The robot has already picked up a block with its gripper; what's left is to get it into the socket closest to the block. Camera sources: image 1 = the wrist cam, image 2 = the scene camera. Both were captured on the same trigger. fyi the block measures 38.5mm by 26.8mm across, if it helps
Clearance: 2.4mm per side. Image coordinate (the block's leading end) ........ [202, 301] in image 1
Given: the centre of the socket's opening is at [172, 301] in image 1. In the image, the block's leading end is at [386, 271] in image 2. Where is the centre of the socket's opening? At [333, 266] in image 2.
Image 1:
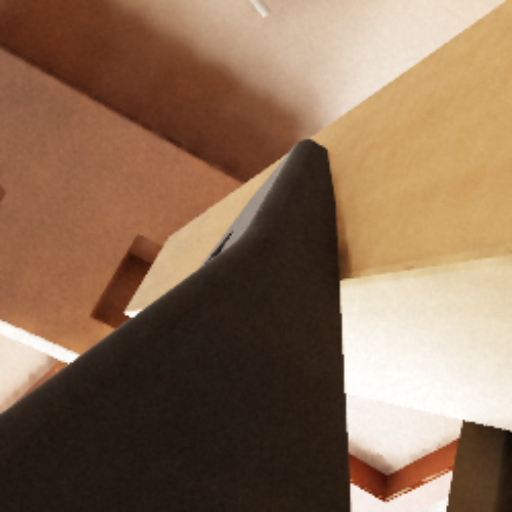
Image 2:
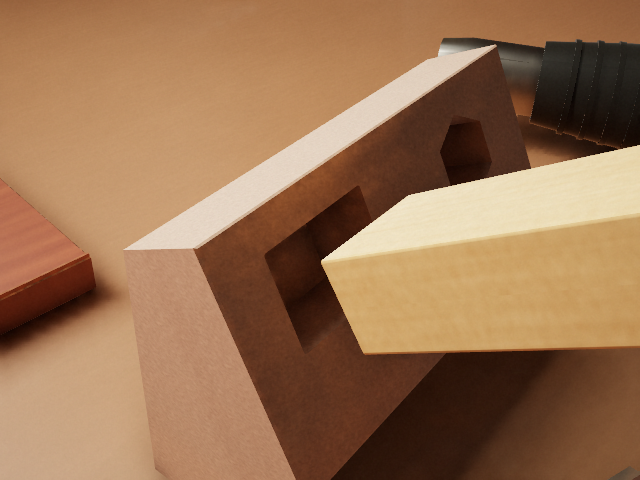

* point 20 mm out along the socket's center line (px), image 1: [186, 292]
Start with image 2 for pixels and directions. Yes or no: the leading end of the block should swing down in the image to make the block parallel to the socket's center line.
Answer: no
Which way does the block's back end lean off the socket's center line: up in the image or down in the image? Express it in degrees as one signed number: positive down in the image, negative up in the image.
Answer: -6
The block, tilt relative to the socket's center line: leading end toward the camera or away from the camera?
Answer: away
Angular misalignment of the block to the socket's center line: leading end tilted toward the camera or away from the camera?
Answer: away
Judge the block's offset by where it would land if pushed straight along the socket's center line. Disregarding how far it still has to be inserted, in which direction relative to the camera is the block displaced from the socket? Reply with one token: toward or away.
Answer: toward
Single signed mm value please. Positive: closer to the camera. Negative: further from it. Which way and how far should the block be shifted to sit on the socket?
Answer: -5
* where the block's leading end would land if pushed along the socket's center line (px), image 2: [320, 271]
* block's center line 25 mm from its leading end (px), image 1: [220, 299]
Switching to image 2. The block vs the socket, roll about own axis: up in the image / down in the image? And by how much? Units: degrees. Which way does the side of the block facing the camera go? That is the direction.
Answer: up, 1°
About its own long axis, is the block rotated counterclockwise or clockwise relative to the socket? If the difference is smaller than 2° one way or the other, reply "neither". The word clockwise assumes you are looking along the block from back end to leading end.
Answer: neither
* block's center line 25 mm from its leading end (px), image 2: [462, 262]
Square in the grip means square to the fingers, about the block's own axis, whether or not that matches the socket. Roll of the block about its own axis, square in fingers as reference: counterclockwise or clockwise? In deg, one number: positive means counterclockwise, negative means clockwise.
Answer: -1
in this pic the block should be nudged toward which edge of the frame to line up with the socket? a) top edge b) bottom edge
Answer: a
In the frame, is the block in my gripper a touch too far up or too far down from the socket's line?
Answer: down
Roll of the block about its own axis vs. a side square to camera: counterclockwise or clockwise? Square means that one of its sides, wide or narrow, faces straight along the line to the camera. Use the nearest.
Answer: counterclockwise
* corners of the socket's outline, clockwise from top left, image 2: [263, 254], [358, 184], [392, 277], [305, 355]
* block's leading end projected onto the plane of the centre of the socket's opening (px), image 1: [184, 312]
